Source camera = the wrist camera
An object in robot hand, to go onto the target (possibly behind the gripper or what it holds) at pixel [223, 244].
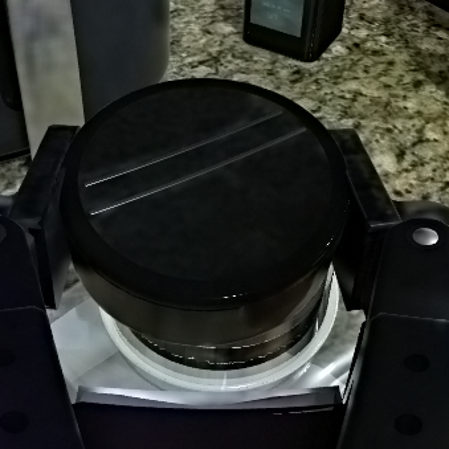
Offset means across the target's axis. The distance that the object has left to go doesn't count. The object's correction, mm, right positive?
4.7 mm
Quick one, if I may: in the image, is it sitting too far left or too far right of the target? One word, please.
left
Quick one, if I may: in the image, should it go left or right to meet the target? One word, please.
right
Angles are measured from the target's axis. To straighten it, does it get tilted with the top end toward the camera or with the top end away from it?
Top away
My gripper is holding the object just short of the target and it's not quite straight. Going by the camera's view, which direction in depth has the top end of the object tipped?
Toward the camera
